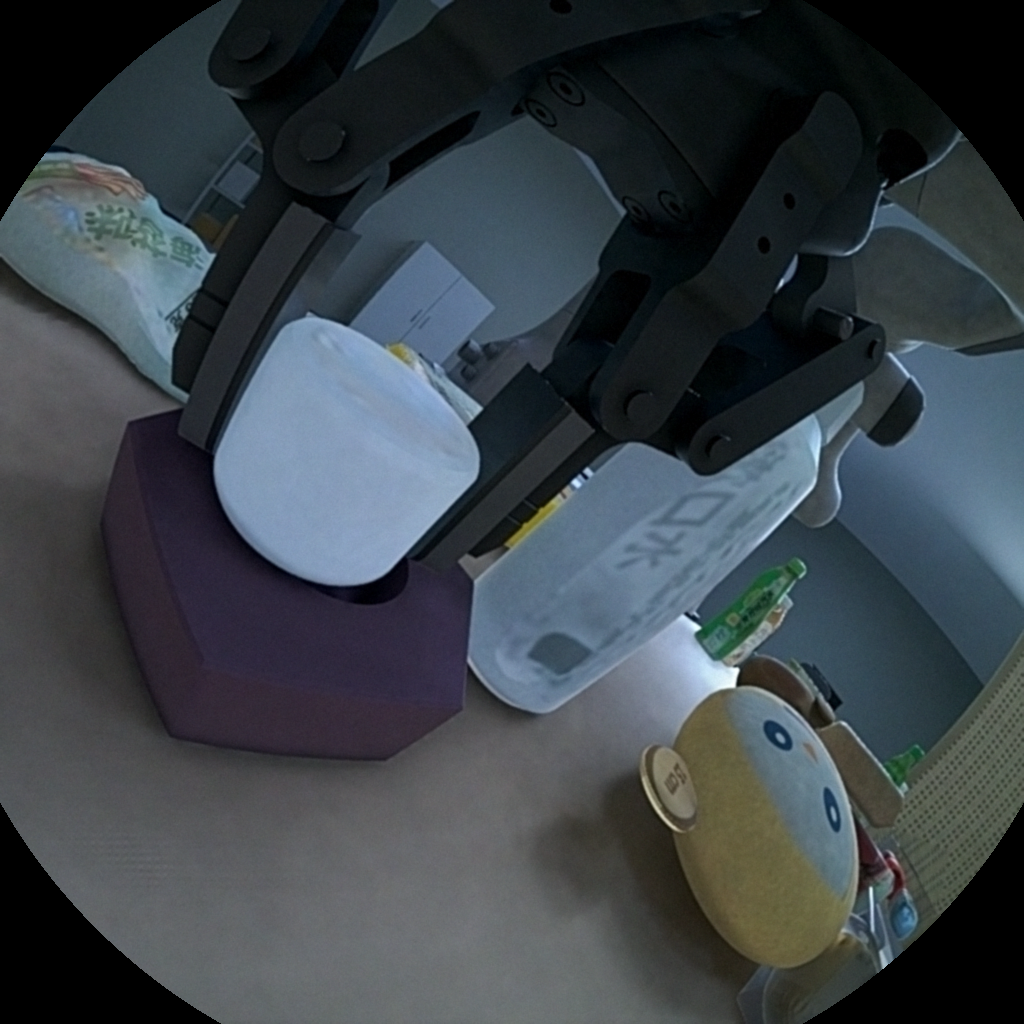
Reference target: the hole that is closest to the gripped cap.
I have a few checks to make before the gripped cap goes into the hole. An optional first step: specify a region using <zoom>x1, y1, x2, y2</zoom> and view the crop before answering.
<zoom>50, 280, 480, 710</zoom>
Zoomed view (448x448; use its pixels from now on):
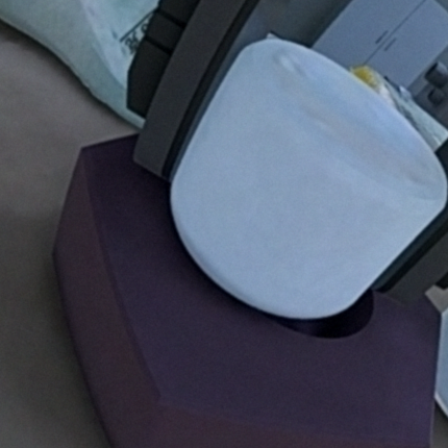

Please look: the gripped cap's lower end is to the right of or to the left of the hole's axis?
left

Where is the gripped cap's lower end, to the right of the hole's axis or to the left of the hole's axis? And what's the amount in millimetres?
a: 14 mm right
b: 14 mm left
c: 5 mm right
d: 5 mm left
d

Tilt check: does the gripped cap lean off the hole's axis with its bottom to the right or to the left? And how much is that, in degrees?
1° right

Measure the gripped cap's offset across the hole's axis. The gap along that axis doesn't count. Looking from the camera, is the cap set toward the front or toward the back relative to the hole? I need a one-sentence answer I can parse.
It is set toward the front.

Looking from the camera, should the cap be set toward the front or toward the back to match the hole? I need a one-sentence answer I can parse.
It should be set toward the back.

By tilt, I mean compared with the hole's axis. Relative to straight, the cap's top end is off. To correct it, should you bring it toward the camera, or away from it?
away

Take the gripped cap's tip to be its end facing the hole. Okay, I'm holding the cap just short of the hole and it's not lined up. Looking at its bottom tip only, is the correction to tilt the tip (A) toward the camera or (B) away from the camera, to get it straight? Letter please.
A

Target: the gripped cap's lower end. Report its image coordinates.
x=271, y=227

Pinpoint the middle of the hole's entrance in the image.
x=291, y=250

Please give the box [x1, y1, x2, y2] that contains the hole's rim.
[197, 177, 373, 338]

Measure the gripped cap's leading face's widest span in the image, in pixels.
219

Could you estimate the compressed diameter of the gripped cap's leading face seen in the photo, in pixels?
134

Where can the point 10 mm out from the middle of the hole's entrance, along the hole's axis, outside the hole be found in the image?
x=322, y=210

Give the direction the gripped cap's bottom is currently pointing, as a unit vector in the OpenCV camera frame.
[-0.69, 0.65, 0.31]

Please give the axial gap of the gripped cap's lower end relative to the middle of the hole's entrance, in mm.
4

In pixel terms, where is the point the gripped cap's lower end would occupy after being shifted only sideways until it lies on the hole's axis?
x=302, y=236

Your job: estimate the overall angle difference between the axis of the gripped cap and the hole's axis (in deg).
5
